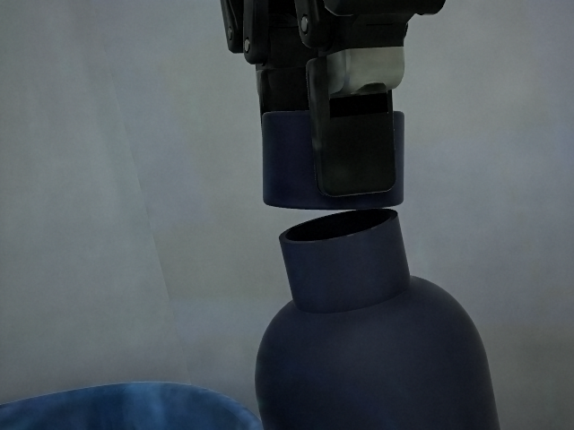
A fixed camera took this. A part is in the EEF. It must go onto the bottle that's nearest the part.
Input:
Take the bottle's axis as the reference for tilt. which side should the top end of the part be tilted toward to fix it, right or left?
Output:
left

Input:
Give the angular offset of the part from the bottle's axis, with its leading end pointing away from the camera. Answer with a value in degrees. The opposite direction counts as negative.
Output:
-4.6

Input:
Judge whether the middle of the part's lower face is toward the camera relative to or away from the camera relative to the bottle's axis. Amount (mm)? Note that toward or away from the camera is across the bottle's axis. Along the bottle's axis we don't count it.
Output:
away, 2.9 mm
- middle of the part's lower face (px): (332,203)
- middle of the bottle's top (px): (337,224)
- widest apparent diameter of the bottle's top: 121 px
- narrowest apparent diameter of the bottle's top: 25 px
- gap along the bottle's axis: 6.2 mm
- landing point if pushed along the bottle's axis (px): (337,222)
